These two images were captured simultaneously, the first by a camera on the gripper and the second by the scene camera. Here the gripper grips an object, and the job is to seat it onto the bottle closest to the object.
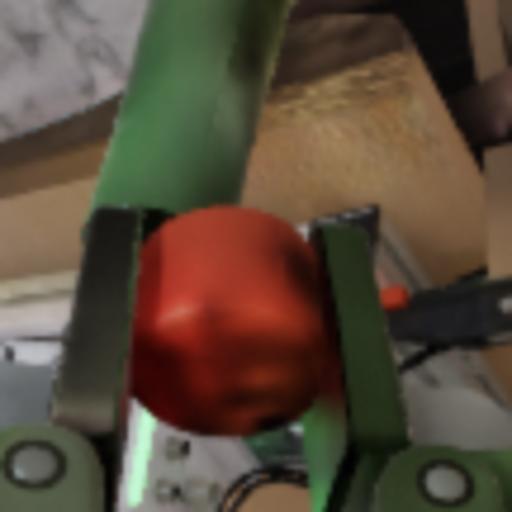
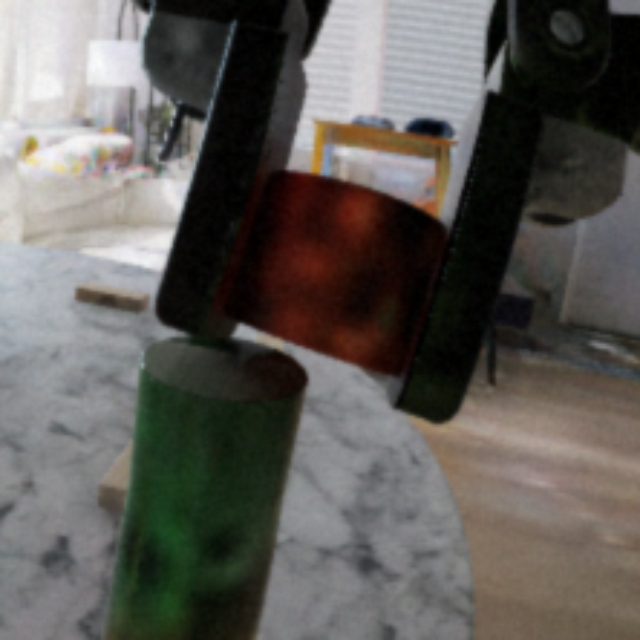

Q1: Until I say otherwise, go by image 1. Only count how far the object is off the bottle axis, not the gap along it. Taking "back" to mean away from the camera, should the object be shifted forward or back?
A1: back

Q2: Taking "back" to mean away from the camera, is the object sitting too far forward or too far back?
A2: too far forward

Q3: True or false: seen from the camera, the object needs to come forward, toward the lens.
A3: False

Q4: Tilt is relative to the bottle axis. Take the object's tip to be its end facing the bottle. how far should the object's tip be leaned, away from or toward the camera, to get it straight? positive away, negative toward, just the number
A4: -16°

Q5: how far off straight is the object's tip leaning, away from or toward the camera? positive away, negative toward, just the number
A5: +16°

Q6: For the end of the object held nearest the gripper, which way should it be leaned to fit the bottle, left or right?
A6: left

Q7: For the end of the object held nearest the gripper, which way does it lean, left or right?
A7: right

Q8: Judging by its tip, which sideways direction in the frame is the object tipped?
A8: Left

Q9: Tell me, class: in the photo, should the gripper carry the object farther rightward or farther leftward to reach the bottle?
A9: It should carry it farther leftward.
